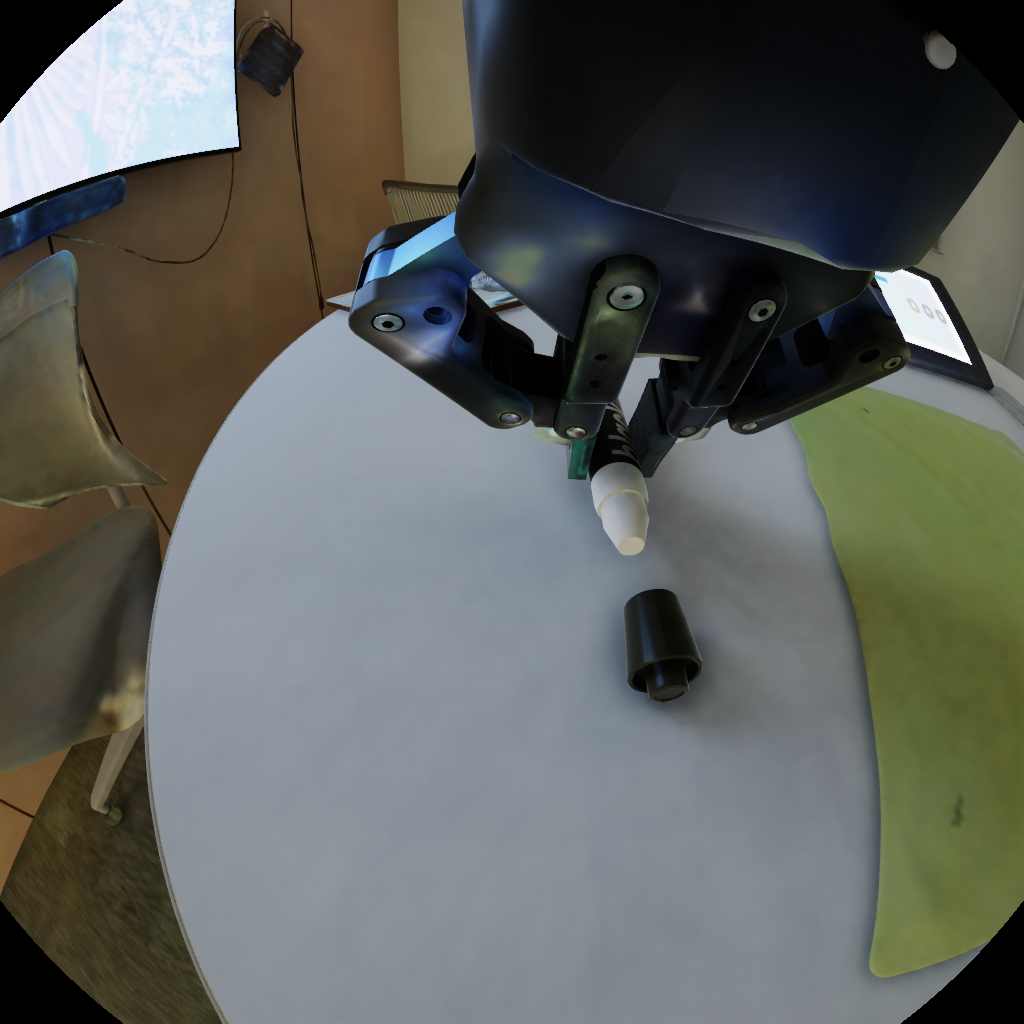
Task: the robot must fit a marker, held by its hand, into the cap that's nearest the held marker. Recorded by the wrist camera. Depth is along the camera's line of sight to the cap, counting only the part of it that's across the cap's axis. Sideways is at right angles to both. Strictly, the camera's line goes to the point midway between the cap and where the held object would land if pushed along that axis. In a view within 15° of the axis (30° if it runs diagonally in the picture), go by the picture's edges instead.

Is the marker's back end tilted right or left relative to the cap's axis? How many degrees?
1.3° right
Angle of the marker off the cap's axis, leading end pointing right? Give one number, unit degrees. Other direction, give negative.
-1.3
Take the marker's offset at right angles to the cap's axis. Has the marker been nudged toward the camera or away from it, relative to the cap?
Toward it
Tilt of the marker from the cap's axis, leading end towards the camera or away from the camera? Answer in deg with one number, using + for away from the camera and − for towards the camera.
+2.0
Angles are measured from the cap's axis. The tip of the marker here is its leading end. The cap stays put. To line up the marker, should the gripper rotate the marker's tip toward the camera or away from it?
Rotate the tip 2.0° toward the camera.
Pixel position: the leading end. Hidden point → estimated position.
(631, 546)
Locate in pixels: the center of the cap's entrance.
(651, 606)
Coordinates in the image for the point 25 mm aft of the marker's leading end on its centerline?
(618, 490)
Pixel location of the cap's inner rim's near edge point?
(647, 591)
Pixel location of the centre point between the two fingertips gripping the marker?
(607, 453)
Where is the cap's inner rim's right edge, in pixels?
(676, 599)
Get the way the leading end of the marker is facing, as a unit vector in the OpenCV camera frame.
[-0.03, 0.69, -0.73]
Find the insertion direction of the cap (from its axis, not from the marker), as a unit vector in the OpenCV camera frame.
[-0.02, 0.66, -0.75]
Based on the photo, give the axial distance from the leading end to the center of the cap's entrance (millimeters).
16
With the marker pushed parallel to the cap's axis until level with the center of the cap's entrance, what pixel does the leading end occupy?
(640, 588)
